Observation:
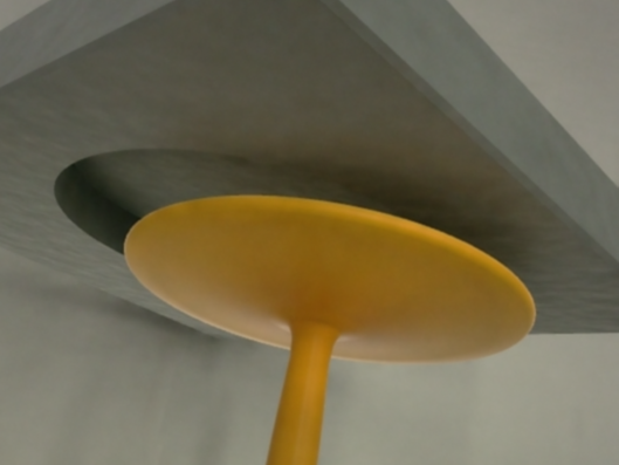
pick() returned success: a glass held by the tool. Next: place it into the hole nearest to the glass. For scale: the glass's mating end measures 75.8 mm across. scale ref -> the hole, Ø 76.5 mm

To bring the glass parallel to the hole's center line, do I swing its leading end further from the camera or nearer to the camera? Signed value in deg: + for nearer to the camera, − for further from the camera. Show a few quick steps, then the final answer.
Leading end at (321, 289)
20 mm back along its center line: (303, 393)
If it were straight, that would be at (303, 395)
The difference has a component of 1.1 px nearer to the camera
At about 0.97 px/mm, that's 1.1 / 0.97 = 1.1 mm
Its rear end leans asin(1.1 / 20) = 3° that way, so its leading end points further from the camera
Answer: 3

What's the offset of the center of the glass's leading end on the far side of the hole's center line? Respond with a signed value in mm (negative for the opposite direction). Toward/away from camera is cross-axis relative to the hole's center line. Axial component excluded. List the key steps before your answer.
Leading end at (321, 289), hole at (241, 240)
Gap along the axis ≈ 8.5 mm
Pushed straight in, it lands at (328, 247)
Its miss has a component of 9.8 px nearer to the camera
Scale that way ≈ 1.71 px/mm
Offset = 9.8 / 1.71 = 5.7 mm
Answer: -5.7

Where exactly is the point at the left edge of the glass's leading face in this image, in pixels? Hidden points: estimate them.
(127, 249)

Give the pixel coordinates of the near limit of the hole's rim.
(243, 157)

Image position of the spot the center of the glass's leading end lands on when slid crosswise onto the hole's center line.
(232, 280)
